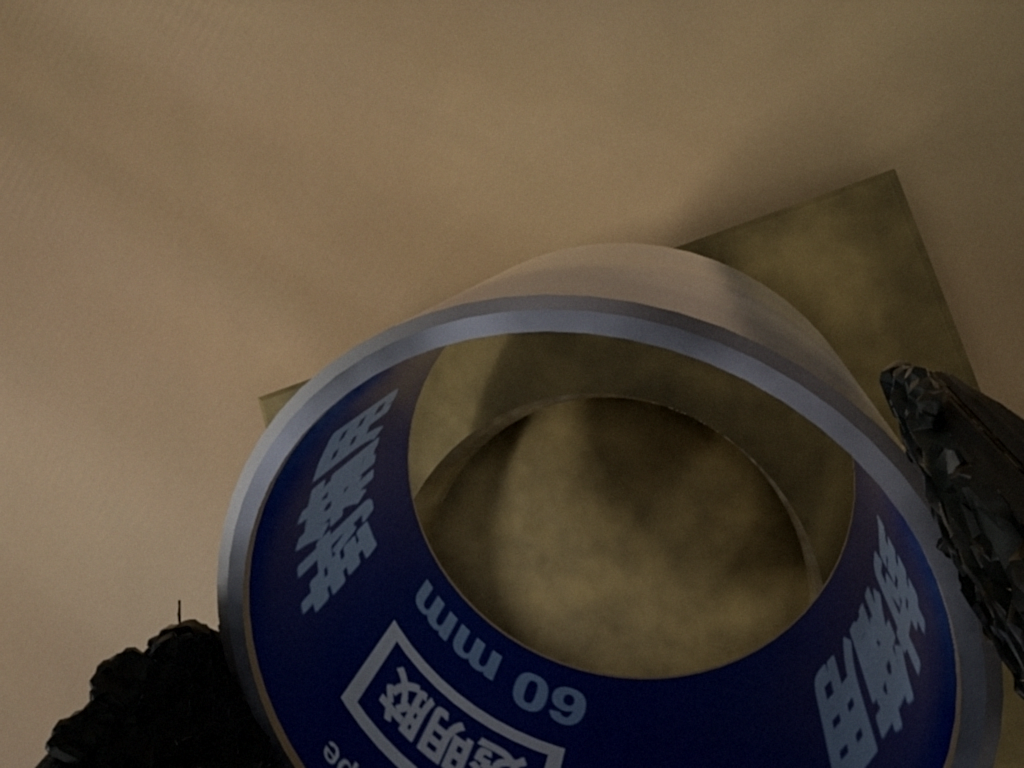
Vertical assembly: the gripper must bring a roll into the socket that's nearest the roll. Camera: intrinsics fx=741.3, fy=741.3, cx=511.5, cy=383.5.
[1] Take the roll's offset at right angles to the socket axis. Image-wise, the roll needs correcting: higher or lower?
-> Lower
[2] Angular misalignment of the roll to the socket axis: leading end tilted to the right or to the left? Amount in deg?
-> Right, 1 degree
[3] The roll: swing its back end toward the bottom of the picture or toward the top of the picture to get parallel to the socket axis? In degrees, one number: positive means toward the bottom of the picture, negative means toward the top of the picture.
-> -18
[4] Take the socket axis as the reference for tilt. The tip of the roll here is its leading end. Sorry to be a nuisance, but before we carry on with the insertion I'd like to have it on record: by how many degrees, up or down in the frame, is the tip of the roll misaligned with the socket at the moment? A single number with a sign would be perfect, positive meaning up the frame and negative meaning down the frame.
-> +18°
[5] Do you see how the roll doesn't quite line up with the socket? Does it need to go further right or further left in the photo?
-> It needs to go further left.
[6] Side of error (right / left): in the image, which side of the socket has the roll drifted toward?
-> Right
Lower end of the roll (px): [615, 486]
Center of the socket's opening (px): [592, 612]
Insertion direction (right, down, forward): [0.24, 0.05, 0.97]
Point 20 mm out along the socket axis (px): [576, 642]
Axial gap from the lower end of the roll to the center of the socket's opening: 14 mm
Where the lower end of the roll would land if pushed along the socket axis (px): [623, 480]
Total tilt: 18 degrees
